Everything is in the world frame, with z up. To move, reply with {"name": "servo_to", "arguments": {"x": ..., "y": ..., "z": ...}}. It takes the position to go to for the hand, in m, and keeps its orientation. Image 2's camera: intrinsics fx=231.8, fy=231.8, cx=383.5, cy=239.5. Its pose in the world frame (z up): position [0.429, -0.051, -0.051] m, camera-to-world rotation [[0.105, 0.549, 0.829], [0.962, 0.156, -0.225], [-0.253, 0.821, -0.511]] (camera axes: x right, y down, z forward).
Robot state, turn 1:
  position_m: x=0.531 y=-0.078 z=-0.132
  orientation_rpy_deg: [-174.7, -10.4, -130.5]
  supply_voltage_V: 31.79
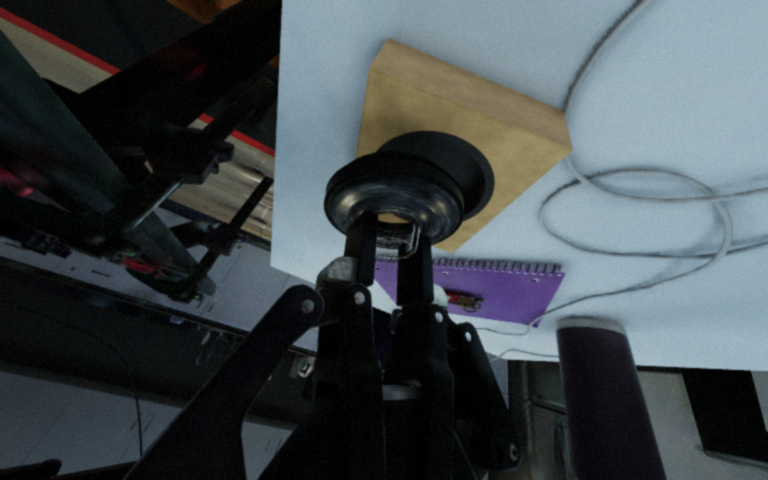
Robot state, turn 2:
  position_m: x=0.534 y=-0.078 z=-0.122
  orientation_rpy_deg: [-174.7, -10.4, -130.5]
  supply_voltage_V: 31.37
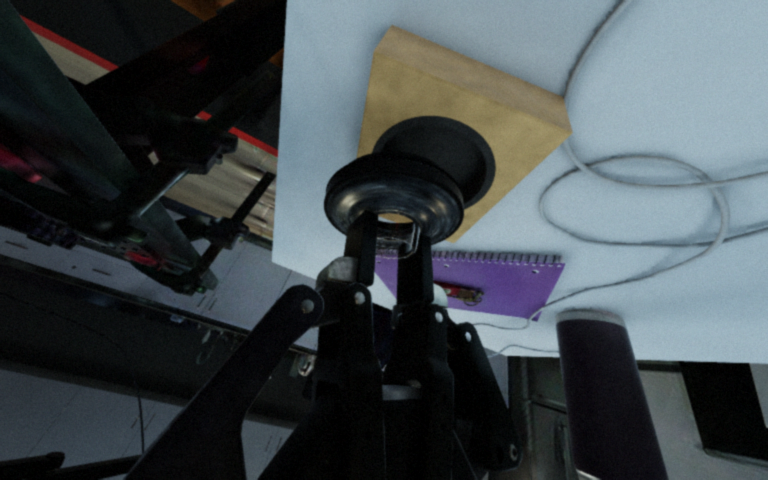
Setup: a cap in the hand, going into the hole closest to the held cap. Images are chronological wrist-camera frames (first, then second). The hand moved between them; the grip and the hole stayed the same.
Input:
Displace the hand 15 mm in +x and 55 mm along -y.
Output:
{"name": "servo_to", "arguments": {"x": 0.549, "y": -0.133, "z": -0.122}}

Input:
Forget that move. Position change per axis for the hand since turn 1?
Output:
x=0.003 y=0.000 z=0.010
